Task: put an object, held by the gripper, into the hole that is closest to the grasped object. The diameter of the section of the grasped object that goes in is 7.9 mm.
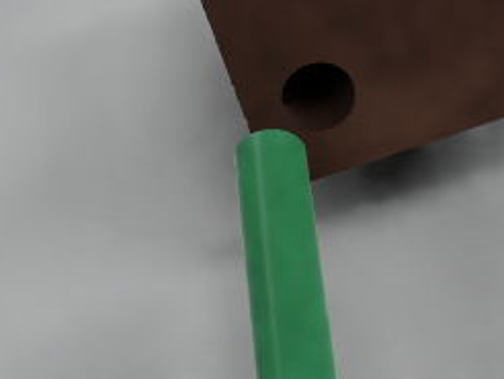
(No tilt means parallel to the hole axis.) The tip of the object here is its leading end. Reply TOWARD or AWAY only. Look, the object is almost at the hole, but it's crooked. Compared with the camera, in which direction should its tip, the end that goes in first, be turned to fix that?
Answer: AWAY

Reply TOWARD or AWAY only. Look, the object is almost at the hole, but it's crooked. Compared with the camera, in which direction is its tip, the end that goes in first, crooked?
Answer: TOWARD

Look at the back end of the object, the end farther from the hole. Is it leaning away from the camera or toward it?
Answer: Away

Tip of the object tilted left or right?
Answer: Right

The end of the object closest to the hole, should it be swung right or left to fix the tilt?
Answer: It should be swung left.

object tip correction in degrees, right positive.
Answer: -5

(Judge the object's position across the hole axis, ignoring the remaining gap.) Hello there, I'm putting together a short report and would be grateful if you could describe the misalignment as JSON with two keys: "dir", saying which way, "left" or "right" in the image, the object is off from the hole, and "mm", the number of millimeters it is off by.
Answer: {"dir": "left", "mm": 7.0}
